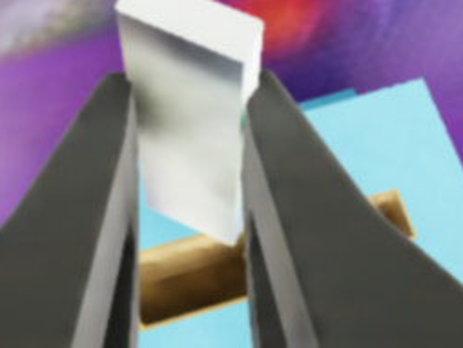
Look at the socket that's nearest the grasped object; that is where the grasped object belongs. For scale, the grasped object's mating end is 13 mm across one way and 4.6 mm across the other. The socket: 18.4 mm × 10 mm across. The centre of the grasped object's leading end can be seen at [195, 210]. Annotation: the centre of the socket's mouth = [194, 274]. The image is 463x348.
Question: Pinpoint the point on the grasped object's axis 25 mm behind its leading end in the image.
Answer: [193, 140]
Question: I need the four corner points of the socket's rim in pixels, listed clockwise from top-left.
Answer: [124, 259], [244, 224], [265, 290], [141, 327]
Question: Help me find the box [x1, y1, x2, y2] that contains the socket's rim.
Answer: [124, 224, 265, 327]
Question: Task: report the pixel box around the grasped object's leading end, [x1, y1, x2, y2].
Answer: [144, 175, 247, 247]
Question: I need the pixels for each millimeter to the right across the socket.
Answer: 6.9
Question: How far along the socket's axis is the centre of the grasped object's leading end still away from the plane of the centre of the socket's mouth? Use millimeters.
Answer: 18 mm
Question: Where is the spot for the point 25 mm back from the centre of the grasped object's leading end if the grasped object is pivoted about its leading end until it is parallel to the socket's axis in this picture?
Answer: [190, 137]
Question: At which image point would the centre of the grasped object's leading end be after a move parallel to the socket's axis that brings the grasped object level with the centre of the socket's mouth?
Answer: [198, 251]
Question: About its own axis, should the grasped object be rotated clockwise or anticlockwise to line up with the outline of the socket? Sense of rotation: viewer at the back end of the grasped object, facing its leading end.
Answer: anticlockwise
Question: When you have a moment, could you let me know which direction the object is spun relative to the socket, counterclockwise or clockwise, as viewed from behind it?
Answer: Clockwise
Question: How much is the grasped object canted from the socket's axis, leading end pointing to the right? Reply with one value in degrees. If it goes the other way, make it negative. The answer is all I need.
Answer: -1
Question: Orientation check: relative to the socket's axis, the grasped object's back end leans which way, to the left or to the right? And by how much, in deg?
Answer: 1 degree right
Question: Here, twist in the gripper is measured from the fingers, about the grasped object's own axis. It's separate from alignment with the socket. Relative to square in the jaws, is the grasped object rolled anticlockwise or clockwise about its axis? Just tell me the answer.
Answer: clockwise
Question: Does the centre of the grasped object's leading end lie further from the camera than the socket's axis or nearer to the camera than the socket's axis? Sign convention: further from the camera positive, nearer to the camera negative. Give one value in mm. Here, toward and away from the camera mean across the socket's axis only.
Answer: 3
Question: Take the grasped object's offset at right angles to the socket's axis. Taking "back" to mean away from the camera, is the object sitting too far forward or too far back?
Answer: too far back
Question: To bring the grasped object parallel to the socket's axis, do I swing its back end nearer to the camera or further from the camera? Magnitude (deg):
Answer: 1 degree further
